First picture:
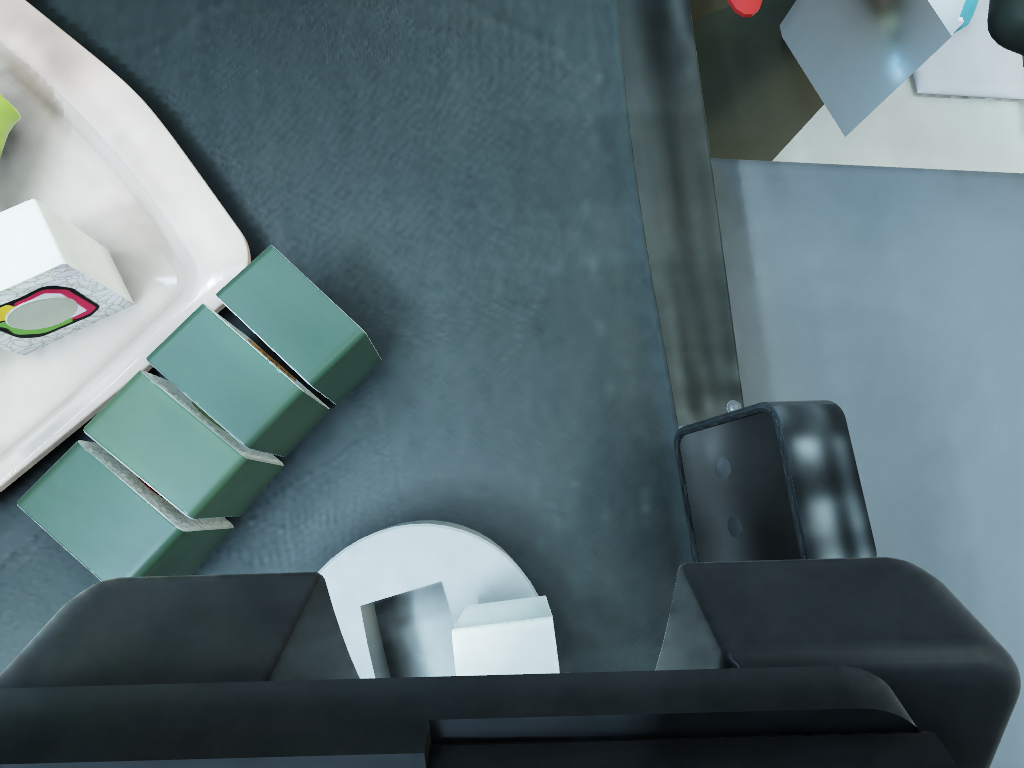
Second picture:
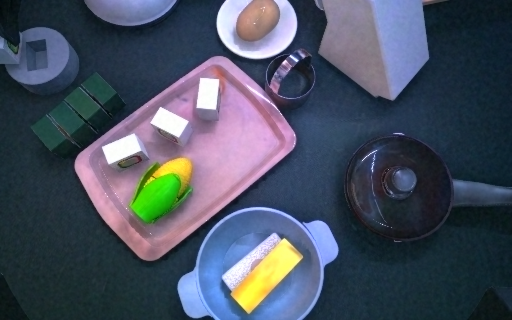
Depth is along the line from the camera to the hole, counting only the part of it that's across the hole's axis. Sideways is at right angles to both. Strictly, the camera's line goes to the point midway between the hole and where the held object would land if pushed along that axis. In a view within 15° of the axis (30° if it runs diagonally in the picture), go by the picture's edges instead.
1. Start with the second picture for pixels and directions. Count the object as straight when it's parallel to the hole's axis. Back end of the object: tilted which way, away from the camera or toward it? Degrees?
Toward the camera, 5°
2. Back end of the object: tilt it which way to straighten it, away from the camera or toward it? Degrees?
Away from the camera, 5°
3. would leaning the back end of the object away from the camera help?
yes
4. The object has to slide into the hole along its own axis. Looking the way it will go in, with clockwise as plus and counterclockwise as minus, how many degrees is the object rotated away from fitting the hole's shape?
+9°
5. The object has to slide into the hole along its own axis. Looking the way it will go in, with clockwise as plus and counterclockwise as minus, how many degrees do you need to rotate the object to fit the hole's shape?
-9°
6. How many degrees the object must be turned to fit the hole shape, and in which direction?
9° counterclockwise
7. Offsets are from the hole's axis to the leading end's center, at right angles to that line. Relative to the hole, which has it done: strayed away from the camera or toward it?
away
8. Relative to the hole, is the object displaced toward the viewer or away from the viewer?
Away from the viewer
